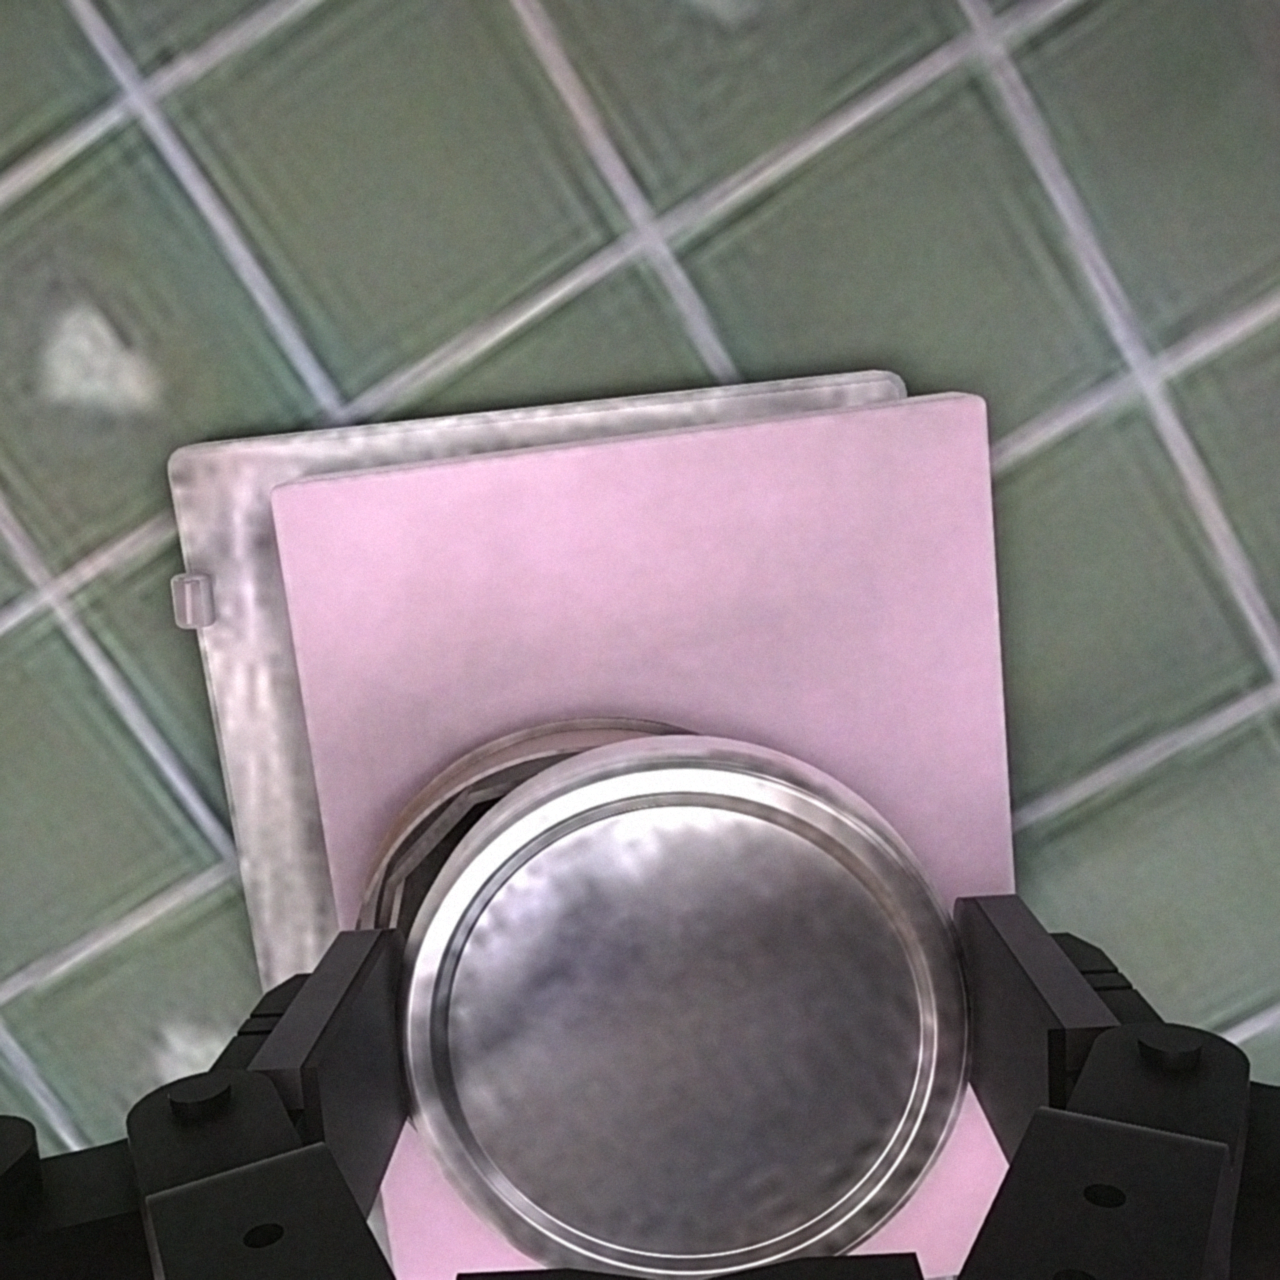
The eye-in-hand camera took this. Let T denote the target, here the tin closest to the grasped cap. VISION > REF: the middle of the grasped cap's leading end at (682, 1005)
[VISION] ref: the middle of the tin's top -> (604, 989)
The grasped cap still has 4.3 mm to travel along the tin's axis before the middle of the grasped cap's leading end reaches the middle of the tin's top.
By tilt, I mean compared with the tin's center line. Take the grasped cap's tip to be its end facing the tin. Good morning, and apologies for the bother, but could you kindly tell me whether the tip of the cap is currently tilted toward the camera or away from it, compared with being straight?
Away
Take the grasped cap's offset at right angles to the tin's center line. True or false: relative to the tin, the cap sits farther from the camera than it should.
False
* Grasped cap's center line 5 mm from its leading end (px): (682, 1023)
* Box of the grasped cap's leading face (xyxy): [407, 734, 959, 1260]
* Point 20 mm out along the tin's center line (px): (593, 1082)
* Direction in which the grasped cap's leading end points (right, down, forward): [0.02, -0.13, 0.99]
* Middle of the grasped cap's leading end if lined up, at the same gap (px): (602, 1007)
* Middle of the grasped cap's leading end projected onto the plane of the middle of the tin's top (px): (682, 987)
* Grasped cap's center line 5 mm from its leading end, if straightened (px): (682, 1027)
